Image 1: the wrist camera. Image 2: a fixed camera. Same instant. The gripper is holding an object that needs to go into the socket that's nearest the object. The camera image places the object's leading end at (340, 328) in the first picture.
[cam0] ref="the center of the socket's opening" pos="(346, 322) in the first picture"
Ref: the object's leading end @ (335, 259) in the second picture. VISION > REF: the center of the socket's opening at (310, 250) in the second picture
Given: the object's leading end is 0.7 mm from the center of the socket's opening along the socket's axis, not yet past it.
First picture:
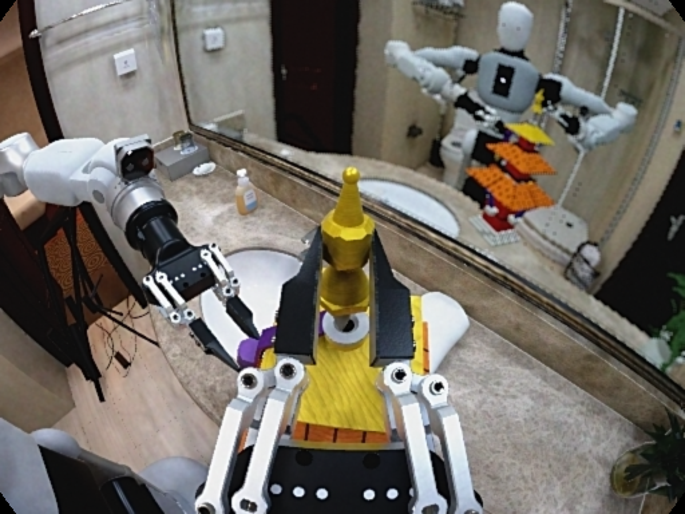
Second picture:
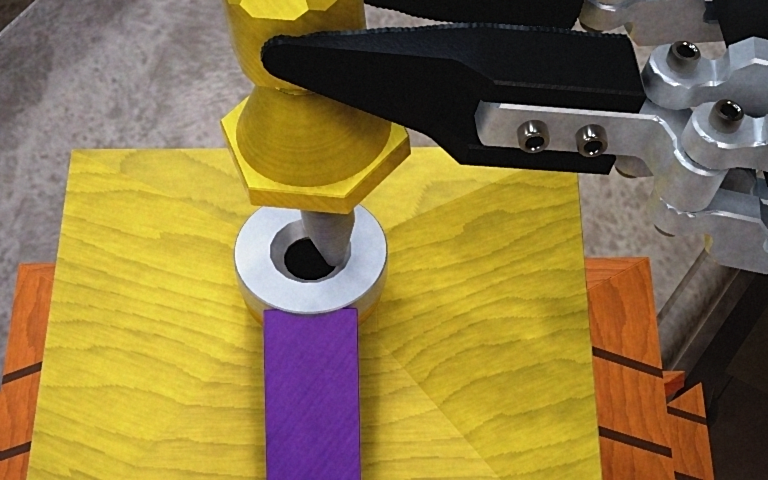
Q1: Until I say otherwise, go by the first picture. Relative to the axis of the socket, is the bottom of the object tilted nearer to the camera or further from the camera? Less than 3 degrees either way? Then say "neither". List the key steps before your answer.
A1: Bottom at (340, 328)
50 mm back along its center line: (344, 268)
If it were straight, that would be at (342, 273)
The difference has a component of 5.2 px further from the camera
At about 1.54 px/mm, that's 5.2 / 1.54 = 3.4 mm
Its upper end leans asin(3.4 / 50) = 4° that way, so its bottom points nearer to the camera
Final answer: Nearer
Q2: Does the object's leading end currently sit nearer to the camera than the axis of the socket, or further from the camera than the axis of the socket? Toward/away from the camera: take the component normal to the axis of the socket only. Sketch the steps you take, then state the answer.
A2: The first picture: bottom at (340, 328), socket at (346, 322)
The second picture: bottom at (335, 259), socket at (310, 250)
Let g be the gap along the axis, d the offset away from the first picture's camera, and s the offset to the right in the first picture
s ≈ -3.1 mm
In the first picture it looks -3.6 mm out along the axis: 0.53 g + 0.85 d + 0.01 s = -3.6
In the second picture it looks 4.6 mm across the axis (right is positive): -1.0 d - 0.02 s = 4.6
Solving: g = 0.5 mm, d = -4.5 mm
Final answer: Nearer
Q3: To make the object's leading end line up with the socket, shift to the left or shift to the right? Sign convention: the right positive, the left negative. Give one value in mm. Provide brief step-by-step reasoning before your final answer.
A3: Bottom at (340, 328), socket at (346, 322)
Gap along the axis ≈ 0.7 mm
Pushed straight in, it lands at (340, 328)
Its miss has a component of 5.1 px to the left
Scale that way ≈ 1.62 px/mm
Offset = 5.1 / 1.62 = 3.1 mm
Final answer: 3.1
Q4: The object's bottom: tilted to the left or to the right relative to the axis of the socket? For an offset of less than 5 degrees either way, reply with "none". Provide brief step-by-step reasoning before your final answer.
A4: Bottom at (340, 328)
50 mm back along its center line: (344, 268)
If it were straight, that would be at (342, 273)
The difference has a component of 2.1 px to the right
At about 2.09 px/mm, that's 2.1 / 2.09 = 1.0 mm
Its upper end leans asin(1.0 / 50) = 1° that way, so its bottom points to the left
Final answer: none
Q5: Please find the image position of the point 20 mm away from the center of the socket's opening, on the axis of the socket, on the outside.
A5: (347, 304)
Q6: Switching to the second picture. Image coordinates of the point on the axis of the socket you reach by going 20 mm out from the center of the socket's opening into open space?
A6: (306, 184)
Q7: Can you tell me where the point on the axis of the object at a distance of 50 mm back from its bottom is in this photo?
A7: (306, 81)
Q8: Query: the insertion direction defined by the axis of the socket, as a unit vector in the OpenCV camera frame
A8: [0.01, 0.61, 0.79]
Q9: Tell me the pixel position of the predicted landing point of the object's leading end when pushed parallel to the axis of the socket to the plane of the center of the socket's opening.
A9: (335, 261)
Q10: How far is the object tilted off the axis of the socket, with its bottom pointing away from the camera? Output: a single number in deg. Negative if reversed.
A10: -1
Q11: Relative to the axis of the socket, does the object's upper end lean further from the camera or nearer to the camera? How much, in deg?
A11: Further, 1 degree
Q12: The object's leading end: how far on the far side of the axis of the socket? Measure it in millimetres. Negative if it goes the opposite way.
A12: -3.0
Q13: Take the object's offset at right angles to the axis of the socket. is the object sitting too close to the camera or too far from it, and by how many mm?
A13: too close to the camera, 3.0 mm
